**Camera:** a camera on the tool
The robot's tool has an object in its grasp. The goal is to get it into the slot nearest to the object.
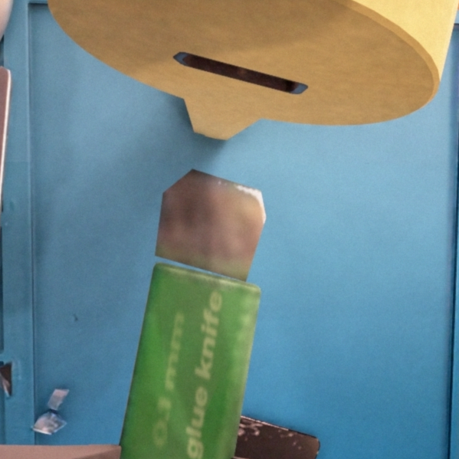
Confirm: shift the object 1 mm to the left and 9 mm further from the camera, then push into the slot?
Yes. It's already straight, so go ahead.
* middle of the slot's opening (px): (240, 73)
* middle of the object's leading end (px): (224, 175)
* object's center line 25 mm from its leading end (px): (199, 304)
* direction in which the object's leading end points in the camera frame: [0.19, -0.98, 0.00]
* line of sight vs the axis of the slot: 73°
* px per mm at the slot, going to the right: 4.7
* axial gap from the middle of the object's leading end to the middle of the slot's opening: 22 mm
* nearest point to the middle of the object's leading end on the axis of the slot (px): (217, 176)
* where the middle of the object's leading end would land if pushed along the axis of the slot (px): (250, 60)
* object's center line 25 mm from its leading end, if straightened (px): (195, 302)
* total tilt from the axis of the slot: 3°
